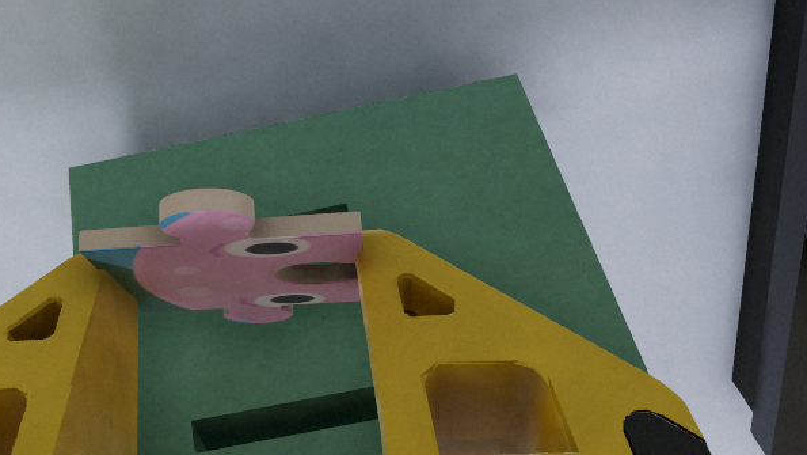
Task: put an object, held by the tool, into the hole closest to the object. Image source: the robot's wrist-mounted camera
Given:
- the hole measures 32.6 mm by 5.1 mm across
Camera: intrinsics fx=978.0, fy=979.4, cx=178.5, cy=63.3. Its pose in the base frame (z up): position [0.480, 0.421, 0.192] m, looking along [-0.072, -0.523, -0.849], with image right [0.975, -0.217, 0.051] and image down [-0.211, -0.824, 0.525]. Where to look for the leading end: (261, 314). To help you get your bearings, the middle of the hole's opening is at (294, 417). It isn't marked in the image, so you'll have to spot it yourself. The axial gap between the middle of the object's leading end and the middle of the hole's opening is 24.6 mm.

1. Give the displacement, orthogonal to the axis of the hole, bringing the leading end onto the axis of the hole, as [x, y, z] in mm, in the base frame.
[1.0, -2.1, 6.1]
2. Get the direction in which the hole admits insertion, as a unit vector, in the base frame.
[0.00, -0.95, -0.32]
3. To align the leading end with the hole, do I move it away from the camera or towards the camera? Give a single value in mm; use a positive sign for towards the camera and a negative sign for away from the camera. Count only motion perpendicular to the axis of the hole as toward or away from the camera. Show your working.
Leading end at (261, 314), hole at (294, 417)
Gap along the axis ≈ 24.6 mm
Pushed straight in, it lands at (280, 378)
Its miss has a component of 41.2 px away from the camera
Scale that way ≈ 6.33 px/mm
Offset = 41.2 / 6.33 = 6.5 mm
Final answer: 6.5
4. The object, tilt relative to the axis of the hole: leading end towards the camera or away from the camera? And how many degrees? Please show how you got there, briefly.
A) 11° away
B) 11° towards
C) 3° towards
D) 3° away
If it were straight, the object would be seen about 25° from end-on
It's seen about 14° from end-on
Its back end leans 25 - 14 = 11° towards the camera, so its leading end points away from the camera
Final answer: A
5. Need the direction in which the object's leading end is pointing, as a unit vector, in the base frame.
[0.03, -0.86, -0.51]
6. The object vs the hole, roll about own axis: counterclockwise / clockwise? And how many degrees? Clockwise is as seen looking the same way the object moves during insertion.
9° clockwise
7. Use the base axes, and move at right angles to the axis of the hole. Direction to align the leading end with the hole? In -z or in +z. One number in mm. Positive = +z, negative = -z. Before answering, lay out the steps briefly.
Move right ≈ 0.4 mm, along [1.00, 0.03, -0.09]
Move away from the camera ≈ -6.5 mm, along [-0.10, 0.32, -0.94]
z: 0.4 × -0.09 + -6.5 × -0.94 = 6.1 mm
Final answer: 6.1
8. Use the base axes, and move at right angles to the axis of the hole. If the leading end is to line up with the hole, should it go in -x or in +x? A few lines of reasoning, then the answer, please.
Move right ≈ 0.4 mm, along [1.00, 0.03, -0.09]
Move away from the camera ≈ -6.5 mm, along [-0.10, 0.32, -0.94]
x: 0.4 × 1.0 + -6.5 × -0.1 = 1.0 mm
Final answer: +x
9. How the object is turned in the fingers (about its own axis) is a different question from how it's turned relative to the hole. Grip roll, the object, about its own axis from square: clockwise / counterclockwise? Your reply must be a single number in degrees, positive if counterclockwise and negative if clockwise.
-1
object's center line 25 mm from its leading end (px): (236, 269)
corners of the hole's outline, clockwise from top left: (190, 420), (394, 382), (402, 414), (194, 453)
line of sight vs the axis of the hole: 19°
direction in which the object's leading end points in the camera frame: [0.19, 0.44, 0.88]
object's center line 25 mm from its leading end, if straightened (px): (236, 228)
